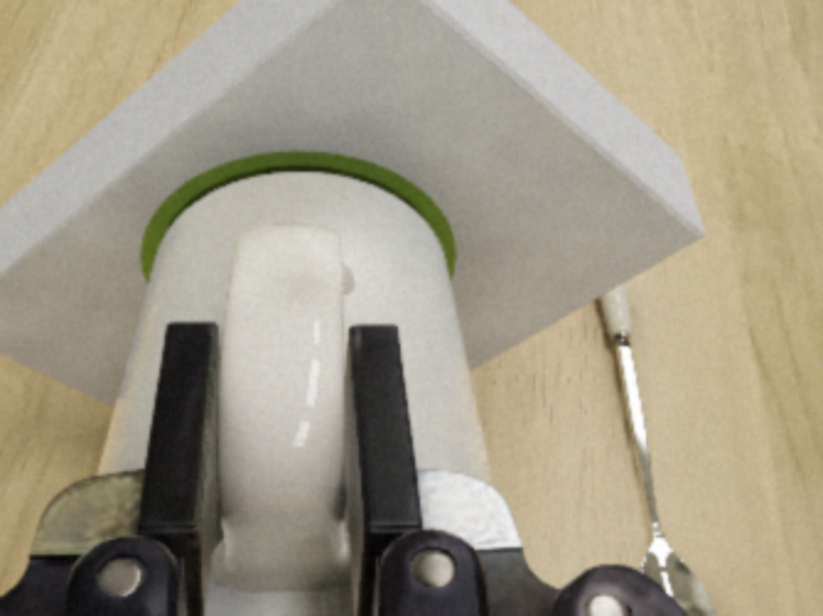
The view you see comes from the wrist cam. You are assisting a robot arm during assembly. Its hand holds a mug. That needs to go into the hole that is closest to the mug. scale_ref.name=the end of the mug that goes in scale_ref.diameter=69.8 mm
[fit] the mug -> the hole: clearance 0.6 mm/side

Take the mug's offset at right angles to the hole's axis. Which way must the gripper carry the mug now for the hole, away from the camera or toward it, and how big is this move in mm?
Away from the camera, 16 mm.
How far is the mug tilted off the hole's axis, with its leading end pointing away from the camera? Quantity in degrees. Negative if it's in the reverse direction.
3.9
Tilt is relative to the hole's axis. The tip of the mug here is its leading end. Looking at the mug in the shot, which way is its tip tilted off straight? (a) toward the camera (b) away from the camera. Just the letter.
b
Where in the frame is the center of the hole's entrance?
(300, 264)
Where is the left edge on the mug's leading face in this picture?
(156, 275)
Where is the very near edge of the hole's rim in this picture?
(301, 165)
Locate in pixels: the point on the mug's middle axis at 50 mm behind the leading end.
(297, 454)
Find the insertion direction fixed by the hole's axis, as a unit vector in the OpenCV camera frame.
[-0.06, -0.68, 0.73]
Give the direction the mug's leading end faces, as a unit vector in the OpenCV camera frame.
[-0.05, -0.63, 0.77]
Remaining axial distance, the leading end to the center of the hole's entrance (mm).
18 mm
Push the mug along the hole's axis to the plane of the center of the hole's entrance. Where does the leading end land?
(302, 220)
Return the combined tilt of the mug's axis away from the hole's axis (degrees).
3.9 deg
